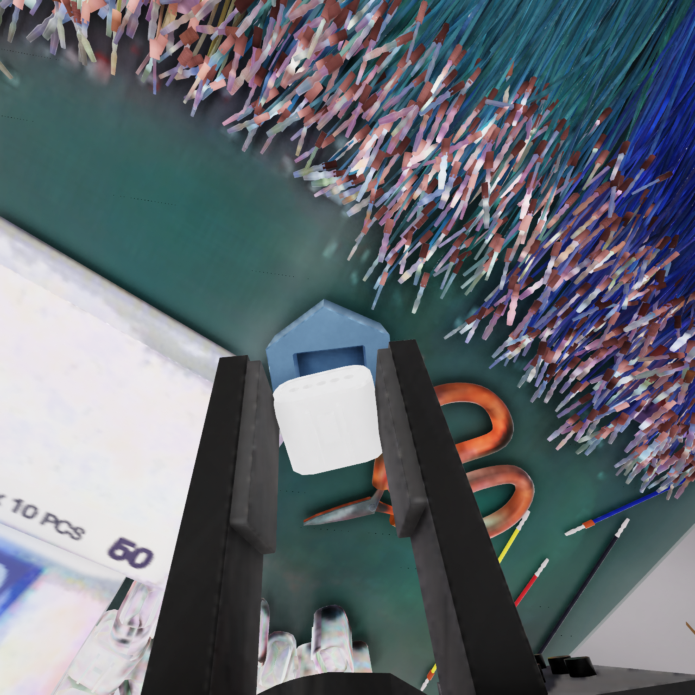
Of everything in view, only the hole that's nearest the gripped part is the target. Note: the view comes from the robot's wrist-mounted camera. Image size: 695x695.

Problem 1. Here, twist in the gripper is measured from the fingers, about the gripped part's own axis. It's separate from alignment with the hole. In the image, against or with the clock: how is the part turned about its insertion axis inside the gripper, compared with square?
against the clock
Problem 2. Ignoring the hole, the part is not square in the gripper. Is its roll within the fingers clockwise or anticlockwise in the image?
Anticlockwise
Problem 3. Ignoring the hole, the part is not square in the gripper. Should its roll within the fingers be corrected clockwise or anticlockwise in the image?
Clockwise
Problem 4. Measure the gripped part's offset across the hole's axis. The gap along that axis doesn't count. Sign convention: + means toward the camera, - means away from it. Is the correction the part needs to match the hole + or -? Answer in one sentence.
The correction is -.
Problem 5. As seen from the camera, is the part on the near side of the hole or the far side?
near
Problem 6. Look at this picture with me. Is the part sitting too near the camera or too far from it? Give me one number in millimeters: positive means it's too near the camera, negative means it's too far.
+2.3 mm
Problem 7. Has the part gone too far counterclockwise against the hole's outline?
Yes
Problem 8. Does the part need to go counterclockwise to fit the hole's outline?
No
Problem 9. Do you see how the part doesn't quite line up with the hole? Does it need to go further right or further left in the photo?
It needs to go further right.
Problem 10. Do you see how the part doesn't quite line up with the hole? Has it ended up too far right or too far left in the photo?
It's ended up too far left.
